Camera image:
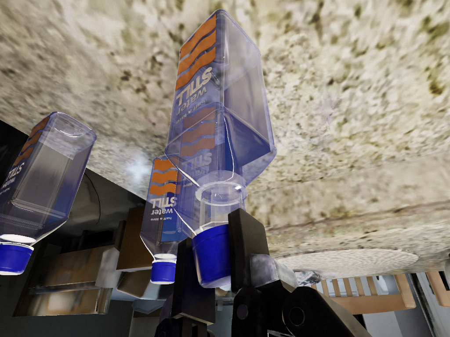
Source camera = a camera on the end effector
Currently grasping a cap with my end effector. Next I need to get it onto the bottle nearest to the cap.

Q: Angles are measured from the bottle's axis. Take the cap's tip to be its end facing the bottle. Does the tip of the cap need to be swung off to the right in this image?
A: Yes.
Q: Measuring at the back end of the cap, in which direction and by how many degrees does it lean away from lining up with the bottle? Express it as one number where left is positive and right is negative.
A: -13°
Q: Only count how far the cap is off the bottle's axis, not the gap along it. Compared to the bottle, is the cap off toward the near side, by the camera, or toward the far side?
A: Toward the near side, 5 mm.
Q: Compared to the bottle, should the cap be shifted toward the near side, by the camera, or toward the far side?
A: Toward the far side, 5 mm.
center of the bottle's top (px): (221, 228)
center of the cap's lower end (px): (220, 236)
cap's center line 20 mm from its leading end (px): (229, 275)
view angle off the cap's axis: 72°
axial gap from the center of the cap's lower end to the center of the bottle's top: 0.6 cm
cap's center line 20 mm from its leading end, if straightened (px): (220, 276)
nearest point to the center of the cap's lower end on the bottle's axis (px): (221, 238)
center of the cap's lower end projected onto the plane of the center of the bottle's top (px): (220, 225)
